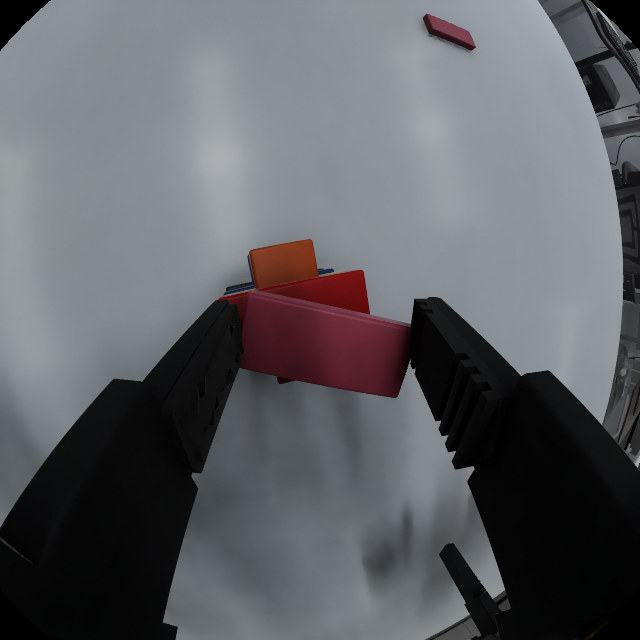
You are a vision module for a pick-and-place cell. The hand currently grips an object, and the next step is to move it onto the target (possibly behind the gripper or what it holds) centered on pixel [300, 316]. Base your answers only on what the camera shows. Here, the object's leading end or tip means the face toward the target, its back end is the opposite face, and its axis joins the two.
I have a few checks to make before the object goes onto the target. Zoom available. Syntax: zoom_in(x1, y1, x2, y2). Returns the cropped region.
zoom_in(140, 170, 440, 470)
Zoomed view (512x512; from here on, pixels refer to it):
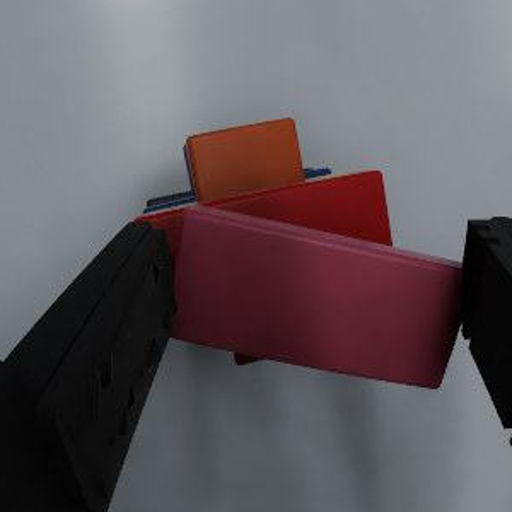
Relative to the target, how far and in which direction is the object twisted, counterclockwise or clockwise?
It's twisted 22° clockwise.
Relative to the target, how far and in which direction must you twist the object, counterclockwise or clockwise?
Twist it 22° counterclockwise.
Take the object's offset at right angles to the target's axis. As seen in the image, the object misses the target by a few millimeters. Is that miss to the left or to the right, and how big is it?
To the right, 5.5 mm
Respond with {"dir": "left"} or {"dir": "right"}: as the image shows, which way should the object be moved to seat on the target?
{"dir": "left"}
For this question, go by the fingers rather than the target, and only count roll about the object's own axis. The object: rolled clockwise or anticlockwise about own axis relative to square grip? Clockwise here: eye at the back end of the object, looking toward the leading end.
Clockwise
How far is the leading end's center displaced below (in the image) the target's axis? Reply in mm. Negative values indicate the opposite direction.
5.8
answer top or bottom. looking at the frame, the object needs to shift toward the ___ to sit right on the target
top
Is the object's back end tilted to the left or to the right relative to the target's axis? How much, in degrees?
Left, 15 degrees
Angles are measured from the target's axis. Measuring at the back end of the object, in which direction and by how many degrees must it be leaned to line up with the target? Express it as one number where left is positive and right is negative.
-15°
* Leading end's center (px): (318, 293)
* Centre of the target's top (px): (273, 250)
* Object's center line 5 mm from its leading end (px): (319, 304)
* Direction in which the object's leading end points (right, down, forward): [-0.01, -0.23, 0.97]
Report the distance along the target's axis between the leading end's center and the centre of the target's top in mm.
Unclear when looking along the axis: about 3 to 14 mm. A look from the side would help.
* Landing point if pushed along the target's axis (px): (305, 283)
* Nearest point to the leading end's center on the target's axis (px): (283, 258)
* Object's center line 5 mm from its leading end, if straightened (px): (327, 301)
